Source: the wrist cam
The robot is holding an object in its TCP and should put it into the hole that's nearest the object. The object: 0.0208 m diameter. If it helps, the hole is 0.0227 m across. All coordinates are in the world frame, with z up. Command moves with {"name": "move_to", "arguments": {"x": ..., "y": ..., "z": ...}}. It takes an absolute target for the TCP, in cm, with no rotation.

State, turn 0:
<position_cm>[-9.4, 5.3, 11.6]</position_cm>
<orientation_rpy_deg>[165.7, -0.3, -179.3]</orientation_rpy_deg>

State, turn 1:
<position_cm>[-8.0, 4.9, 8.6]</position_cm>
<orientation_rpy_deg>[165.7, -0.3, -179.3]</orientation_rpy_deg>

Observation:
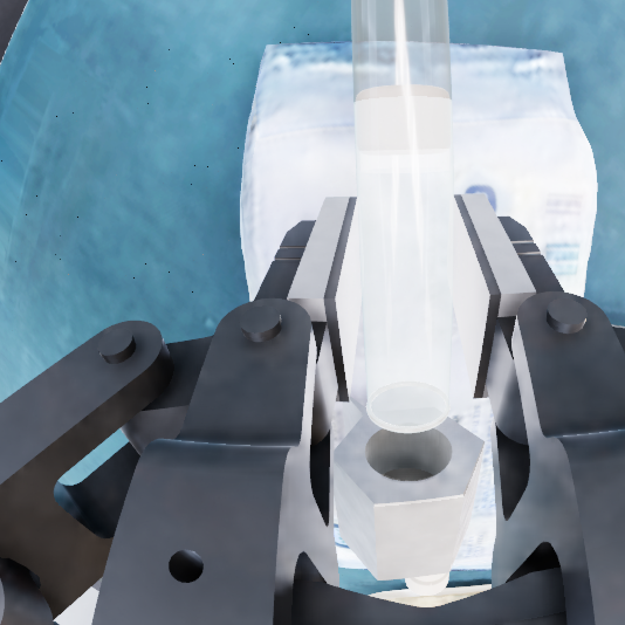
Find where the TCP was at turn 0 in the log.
[-9.4, 5.3, 11.6]
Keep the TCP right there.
{"name": "move_to", "arguments": {"x": -8.0, "y": 4.9, "z": 8.6}}
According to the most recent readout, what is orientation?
[165.7, -0.3, -179.3]
